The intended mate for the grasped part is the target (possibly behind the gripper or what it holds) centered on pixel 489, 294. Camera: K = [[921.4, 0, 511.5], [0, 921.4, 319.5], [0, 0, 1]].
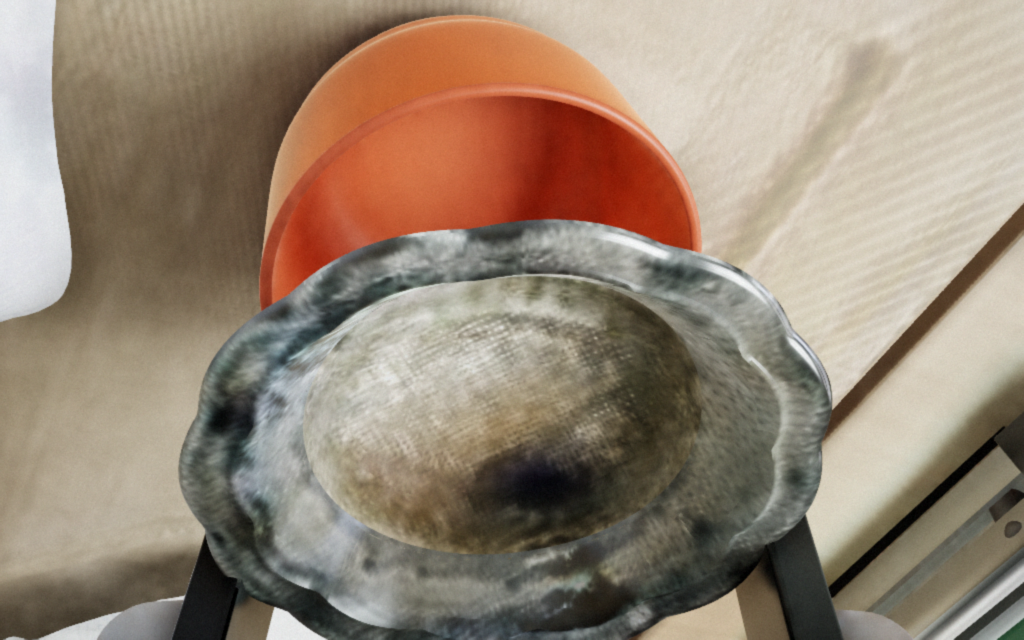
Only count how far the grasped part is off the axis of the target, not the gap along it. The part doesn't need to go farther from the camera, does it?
No, it doesn't.
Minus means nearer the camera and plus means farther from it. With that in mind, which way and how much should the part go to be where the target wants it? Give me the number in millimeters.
-6.5 mm
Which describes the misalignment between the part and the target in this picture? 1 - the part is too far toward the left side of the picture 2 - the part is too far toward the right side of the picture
1
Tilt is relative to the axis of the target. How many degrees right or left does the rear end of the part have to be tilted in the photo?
6.5° right.
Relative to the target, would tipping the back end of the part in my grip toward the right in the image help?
Yes
